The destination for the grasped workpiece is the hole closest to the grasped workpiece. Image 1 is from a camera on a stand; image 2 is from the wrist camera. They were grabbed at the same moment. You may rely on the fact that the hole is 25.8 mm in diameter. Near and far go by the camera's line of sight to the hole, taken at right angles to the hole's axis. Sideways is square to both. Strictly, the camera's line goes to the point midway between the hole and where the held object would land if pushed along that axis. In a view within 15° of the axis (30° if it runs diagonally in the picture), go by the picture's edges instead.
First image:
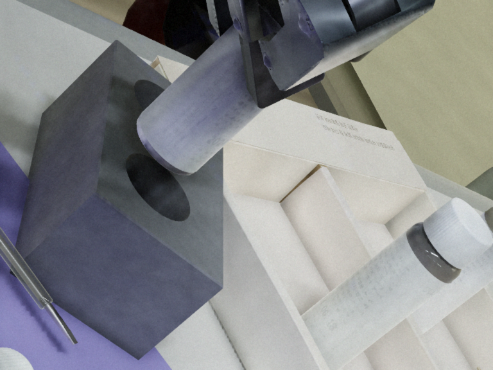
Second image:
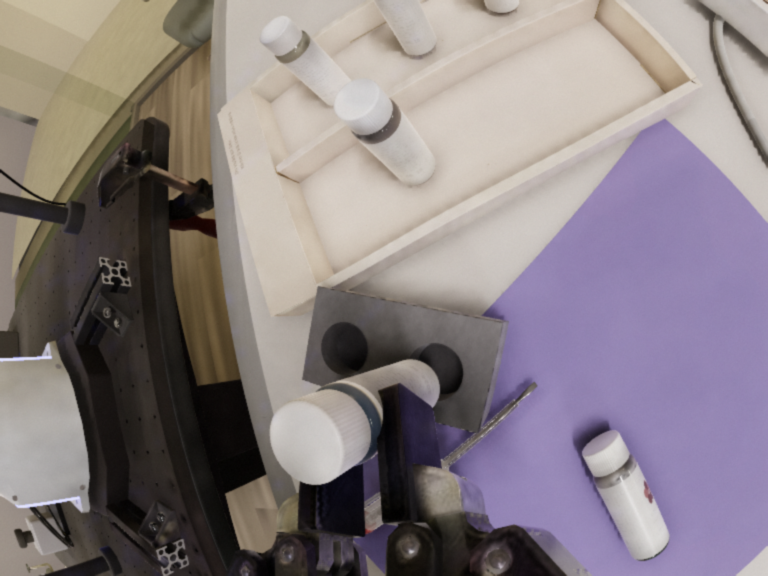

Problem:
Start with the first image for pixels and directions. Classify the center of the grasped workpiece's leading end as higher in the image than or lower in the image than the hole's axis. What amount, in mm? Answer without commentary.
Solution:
Higher, 7.6 mm

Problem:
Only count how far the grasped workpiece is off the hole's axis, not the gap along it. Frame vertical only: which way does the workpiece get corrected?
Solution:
Toward the bottom
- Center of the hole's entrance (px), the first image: [158, 186]
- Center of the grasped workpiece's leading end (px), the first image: [163, 147]
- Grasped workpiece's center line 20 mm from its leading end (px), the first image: [208, 104]
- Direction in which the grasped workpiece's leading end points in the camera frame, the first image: [-0.68, 0.61, 0.40]
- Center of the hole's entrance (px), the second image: [434, 372]
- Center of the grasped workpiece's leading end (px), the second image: [413, 386]
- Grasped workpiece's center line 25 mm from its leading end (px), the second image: [391, 399]
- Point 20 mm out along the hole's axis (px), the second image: [420, 379]
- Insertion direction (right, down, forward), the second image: [0.39, 0.08, 0.92]
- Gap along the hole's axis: 9.1 mm
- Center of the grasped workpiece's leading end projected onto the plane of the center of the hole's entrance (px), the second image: [420, 383]
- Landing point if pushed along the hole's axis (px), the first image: [143, 166]

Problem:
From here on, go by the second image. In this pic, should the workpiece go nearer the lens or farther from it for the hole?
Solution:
Nearer
